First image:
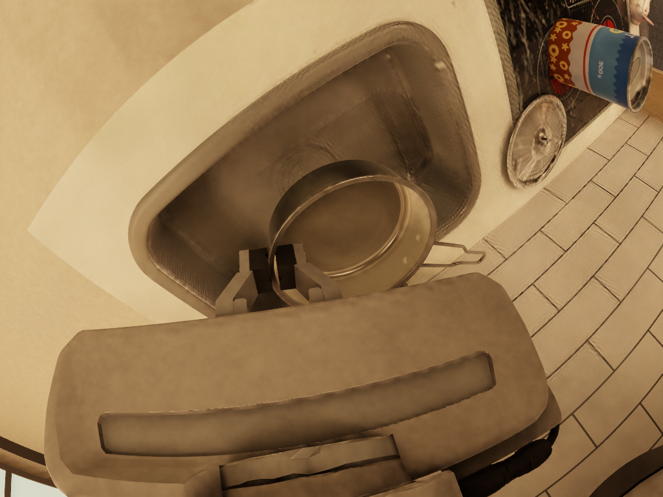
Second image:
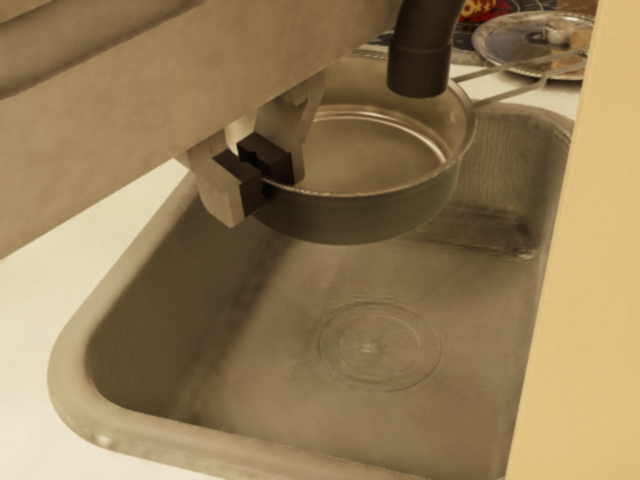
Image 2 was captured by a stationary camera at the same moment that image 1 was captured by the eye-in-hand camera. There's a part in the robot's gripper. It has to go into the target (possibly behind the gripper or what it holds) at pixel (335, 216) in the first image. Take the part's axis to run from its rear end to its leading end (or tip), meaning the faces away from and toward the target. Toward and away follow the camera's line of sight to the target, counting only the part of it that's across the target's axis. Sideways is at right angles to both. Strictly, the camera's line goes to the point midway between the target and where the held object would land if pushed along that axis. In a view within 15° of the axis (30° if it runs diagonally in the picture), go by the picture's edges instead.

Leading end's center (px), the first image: [340, 223]
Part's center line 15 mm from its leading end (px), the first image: [349, 239]
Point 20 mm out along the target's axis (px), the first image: [346, 232]
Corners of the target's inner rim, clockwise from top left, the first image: [123, 244], [426, 23], [480, 203], [274, 348]
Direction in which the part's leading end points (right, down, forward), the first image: [-0.30, -0.65, 0.70]
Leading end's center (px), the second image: [343, 175]
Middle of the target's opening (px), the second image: [368, 223]
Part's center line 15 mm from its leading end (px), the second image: [343, 144]
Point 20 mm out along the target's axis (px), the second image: [368, 182]
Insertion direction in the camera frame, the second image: [0.04, 0.79, 0.61]
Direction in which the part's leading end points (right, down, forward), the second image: [0.02, 0.73, 0.68]
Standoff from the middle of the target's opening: 21.7 mm
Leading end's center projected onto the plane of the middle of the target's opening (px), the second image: [344, 220]
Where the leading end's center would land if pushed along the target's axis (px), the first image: [328, 206]

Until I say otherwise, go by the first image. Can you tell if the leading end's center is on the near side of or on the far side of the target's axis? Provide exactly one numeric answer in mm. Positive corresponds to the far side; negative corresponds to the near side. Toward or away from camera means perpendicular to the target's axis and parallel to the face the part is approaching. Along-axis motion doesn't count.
-10.1

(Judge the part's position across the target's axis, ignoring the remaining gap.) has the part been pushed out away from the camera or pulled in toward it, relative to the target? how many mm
pulled in toward the camera, 10.1 mm

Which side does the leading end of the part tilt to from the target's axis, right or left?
Right

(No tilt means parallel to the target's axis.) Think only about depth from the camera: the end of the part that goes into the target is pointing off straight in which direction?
Toward the camera

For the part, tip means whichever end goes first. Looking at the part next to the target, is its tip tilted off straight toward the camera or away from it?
Its tip is tilted off toward the camera.

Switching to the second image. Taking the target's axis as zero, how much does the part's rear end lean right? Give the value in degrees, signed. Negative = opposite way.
1.1
